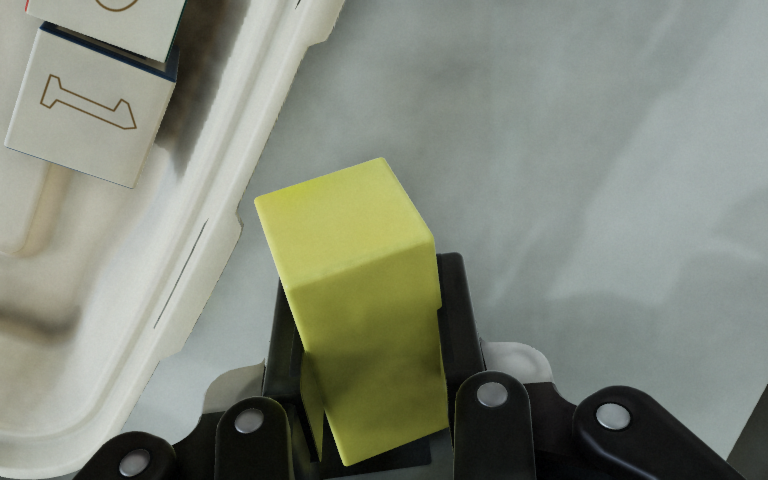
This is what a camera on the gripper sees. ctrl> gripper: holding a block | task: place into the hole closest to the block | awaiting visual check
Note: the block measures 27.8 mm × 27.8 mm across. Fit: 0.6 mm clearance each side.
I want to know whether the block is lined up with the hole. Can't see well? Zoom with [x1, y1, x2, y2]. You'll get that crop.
[240, 110, 610, 480]
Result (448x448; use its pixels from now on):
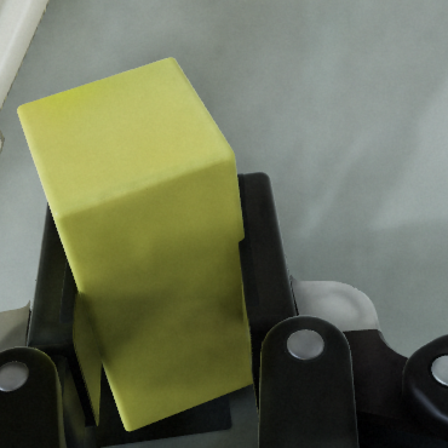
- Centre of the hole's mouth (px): [152, 374]
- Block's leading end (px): [172, 351]
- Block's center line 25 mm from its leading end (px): [153, 272]
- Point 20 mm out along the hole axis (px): [136, 313]
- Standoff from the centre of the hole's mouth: 3.6 mm
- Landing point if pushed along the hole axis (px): [174, 362]
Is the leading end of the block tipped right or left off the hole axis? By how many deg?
0°
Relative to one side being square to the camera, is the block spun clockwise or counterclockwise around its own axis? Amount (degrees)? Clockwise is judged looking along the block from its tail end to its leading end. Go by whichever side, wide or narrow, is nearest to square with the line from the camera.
Counterclockwise, 8°
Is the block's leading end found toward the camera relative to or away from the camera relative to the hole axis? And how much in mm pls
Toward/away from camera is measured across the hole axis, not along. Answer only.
Away, 1.6 mm
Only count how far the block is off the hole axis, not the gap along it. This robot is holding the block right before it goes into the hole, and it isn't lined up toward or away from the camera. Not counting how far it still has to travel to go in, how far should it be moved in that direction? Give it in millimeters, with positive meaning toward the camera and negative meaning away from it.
+1.6 mm
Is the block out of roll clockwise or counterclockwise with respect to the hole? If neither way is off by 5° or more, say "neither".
Counterclockwise
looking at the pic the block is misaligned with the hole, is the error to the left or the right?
to the right
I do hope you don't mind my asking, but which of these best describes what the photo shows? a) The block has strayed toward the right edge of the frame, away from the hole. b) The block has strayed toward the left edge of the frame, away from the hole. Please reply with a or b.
a
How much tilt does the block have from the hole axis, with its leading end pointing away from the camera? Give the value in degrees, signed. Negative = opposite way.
1
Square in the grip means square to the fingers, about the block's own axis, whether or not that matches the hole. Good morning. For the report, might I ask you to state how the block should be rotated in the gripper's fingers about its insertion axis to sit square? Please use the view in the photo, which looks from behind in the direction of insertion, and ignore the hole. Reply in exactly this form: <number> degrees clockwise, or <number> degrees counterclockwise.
17 degrees clockwise
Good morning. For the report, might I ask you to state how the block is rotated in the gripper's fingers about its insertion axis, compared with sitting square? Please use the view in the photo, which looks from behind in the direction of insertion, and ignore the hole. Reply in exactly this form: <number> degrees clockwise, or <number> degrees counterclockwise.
17 degrees counterclockwise
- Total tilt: 1°
